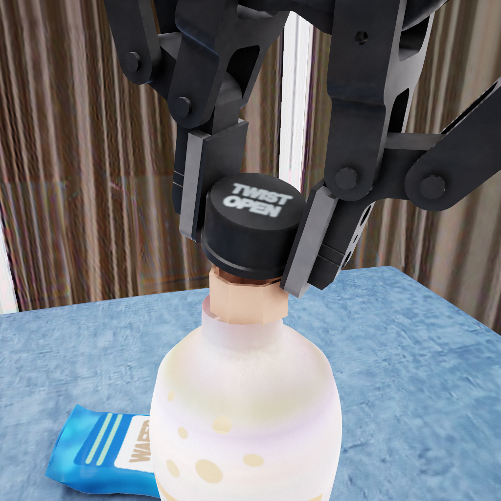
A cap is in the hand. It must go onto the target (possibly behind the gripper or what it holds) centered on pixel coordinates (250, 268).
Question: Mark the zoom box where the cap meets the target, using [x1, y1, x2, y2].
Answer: [180, 160, 350, 330]
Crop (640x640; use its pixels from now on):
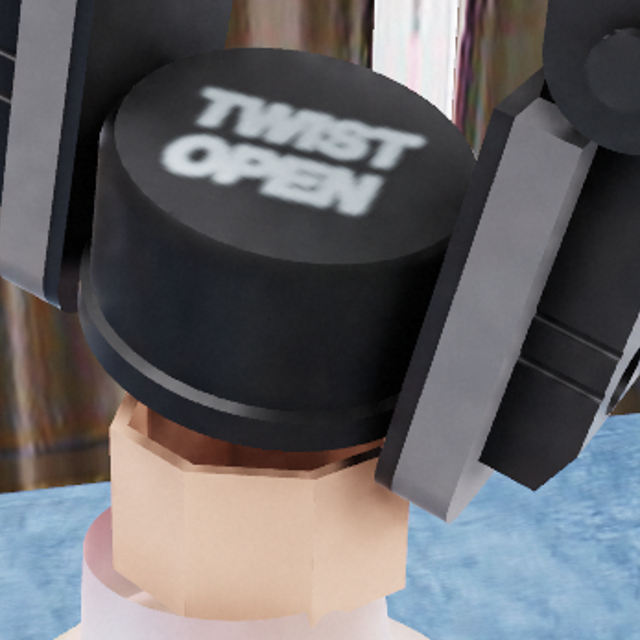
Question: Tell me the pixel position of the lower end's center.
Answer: (270, 313)
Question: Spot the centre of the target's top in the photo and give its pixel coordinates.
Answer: (266, 409)
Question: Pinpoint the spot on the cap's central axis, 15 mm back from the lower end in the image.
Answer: (298, 171)
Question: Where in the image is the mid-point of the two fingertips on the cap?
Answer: (284, 294)
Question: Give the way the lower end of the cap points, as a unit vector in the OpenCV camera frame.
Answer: [-0.15, 0.74, 0.65]
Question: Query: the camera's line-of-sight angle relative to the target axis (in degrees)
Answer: 66 deg
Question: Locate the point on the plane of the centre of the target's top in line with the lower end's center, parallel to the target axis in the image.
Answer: (268, 406)
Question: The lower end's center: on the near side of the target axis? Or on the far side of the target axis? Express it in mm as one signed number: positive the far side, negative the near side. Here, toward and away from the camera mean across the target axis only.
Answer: +0.6
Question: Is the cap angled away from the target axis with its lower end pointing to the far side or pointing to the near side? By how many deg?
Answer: far side, 19 deg
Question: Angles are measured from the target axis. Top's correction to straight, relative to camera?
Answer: 19° away from the camera.
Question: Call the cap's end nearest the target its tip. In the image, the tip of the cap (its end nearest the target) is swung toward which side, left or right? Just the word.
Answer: left
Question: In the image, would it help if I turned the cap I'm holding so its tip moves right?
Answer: Yes
